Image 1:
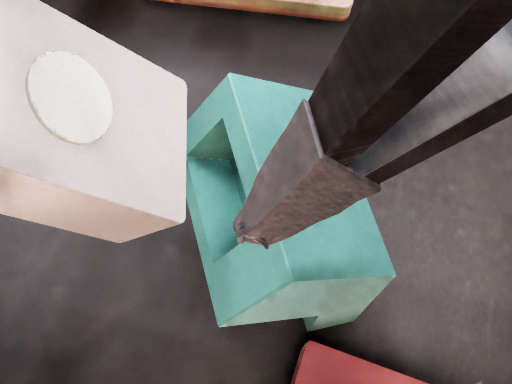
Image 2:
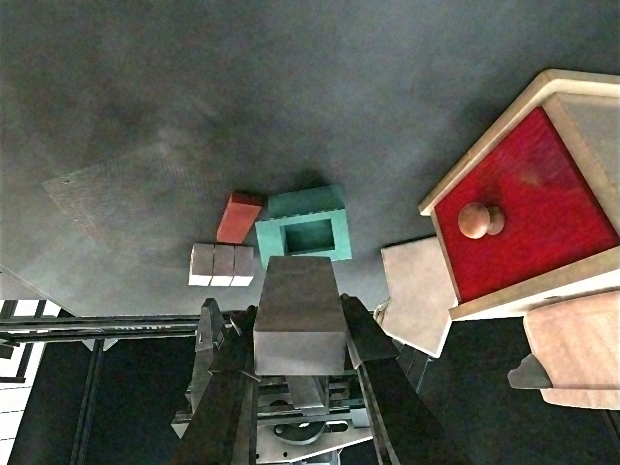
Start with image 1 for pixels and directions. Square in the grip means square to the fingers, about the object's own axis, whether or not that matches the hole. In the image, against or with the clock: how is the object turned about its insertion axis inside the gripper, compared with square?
with the clock

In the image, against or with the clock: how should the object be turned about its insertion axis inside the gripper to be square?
against the clock

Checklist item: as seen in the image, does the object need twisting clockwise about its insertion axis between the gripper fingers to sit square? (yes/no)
No

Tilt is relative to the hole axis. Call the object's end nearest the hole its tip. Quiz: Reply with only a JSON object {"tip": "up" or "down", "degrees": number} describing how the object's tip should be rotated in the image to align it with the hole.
{"tip": "up", "degrees": 13}

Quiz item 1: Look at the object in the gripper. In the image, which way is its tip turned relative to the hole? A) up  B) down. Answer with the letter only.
B

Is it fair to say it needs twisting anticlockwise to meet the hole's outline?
Yes

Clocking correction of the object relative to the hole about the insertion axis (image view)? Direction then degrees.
CCW 11 deg

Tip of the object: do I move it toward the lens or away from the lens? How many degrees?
Toward the lens, 9°

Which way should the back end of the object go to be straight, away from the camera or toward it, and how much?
Away from the camera, 9 degrees.

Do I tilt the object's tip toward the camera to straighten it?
Yes.

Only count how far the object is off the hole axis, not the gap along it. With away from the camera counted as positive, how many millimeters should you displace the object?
15.7 mm

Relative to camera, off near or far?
Near

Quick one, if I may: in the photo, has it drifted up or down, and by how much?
Up, 5.8 mm

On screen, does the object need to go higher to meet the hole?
No
